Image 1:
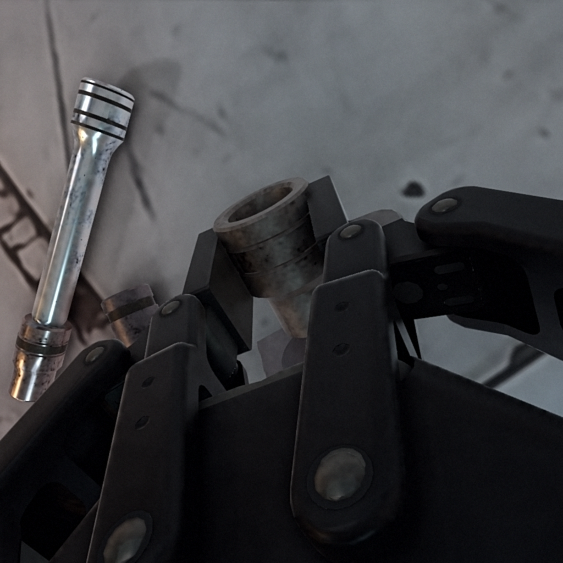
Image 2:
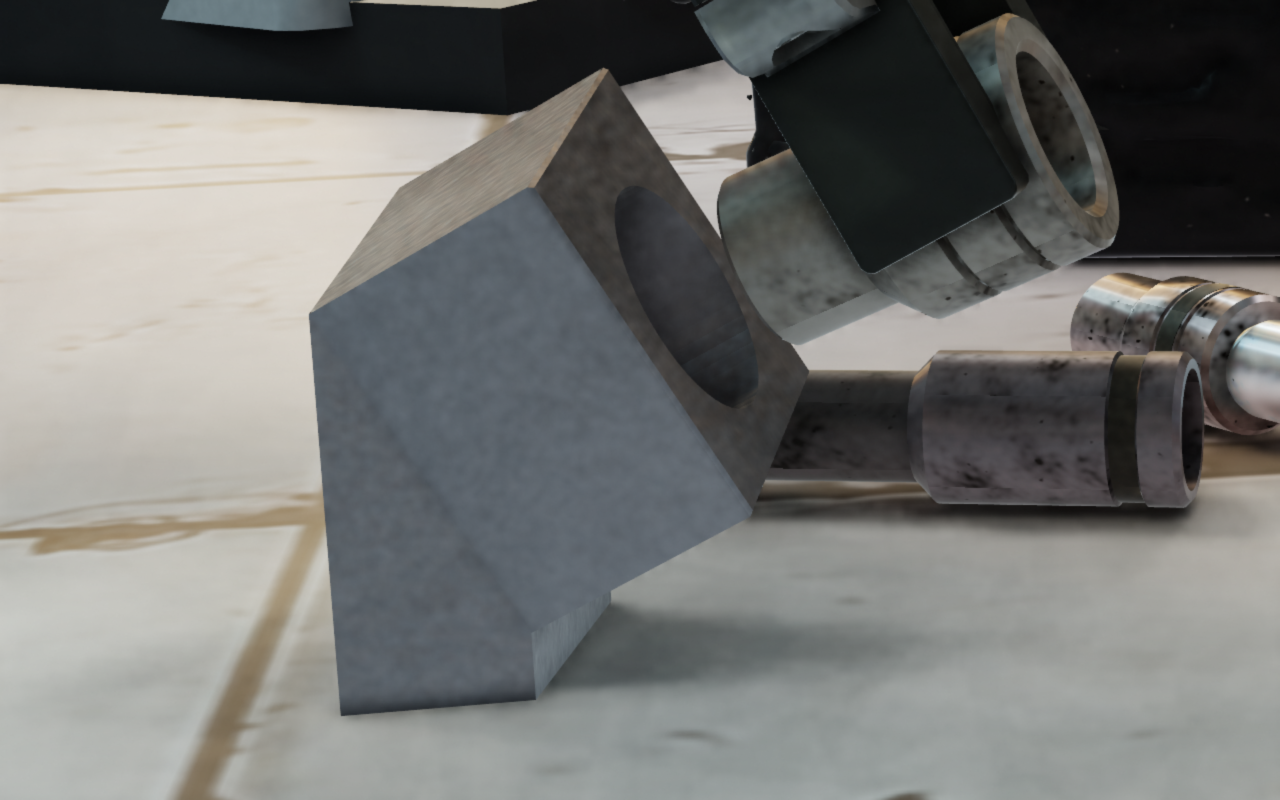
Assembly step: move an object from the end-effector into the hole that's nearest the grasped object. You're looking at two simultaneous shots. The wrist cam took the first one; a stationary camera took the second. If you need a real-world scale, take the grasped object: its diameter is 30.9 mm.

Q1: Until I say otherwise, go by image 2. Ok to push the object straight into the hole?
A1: Not yet. Swing the object's back end 4.8 degrees toward the top of the picture, pivoting on its leading end. Shift the object 0.8 mm toward the top of the picture and 2.7 mm further from the camera. Then slide it straight in.
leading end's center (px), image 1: (316, 316)
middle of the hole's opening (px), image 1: (323, 346)
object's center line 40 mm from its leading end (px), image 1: (262, 209)
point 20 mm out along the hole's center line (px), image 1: (298, 302)
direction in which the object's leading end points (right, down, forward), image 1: [0.43, 0.81, 0.40]
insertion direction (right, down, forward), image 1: [0.44, 0.77, 0.46]
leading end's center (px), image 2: (761, 262)
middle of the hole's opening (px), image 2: (687, 296)
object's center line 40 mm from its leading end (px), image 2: (1044, 136)
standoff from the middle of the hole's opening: 11.9 mm
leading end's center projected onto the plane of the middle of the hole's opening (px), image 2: (684, 305)
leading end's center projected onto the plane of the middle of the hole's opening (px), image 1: (330, 341)

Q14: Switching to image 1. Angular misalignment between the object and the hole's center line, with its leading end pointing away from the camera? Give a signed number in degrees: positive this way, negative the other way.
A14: -4.4

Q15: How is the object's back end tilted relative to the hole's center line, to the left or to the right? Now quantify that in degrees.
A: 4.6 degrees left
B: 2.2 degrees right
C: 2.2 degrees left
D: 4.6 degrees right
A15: B

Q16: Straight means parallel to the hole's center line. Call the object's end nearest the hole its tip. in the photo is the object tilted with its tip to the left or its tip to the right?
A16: left
